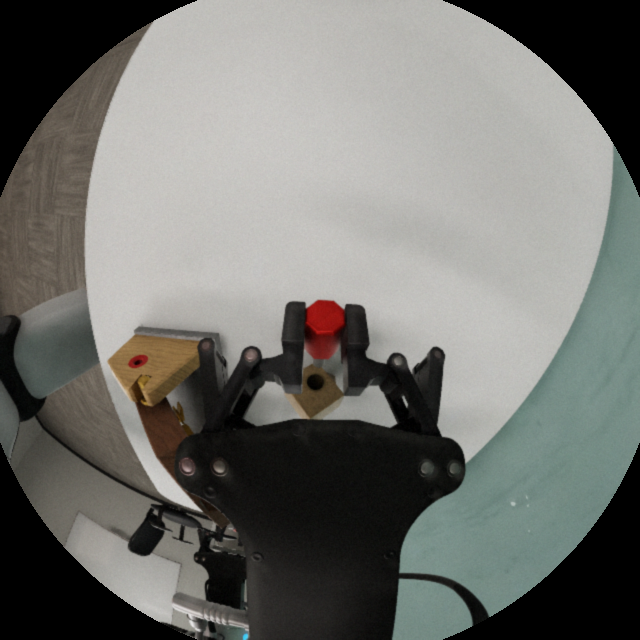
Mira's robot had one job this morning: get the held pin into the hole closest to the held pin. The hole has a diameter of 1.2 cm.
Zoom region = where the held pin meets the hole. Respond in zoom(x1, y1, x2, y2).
zoom(270, 340, 370, 440)
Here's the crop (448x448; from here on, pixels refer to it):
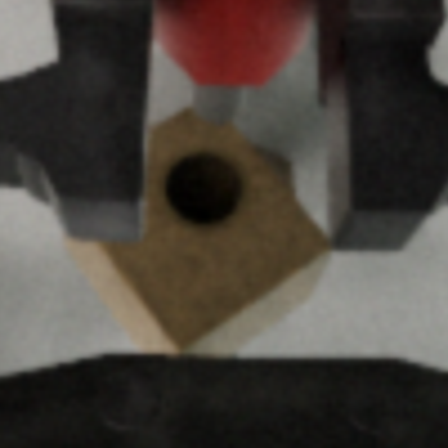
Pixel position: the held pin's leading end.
(216, 101)
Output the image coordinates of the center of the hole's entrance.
(204, 188)
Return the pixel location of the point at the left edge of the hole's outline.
(165, 181)
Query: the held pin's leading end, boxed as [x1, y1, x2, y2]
[190, 77, 242, 126]
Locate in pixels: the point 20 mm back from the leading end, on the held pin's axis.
(225, 44)
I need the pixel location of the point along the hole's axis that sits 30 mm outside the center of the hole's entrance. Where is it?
(218, 95)
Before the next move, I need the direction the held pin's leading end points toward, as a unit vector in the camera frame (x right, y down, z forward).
[-0.06, 0.49, 0.87]
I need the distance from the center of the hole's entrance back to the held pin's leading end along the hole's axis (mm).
28
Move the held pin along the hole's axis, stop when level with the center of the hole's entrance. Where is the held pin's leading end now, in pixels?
(203, 187)
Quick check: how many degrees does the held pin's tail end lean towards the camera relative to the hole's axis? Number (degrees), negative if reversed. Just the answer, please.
9
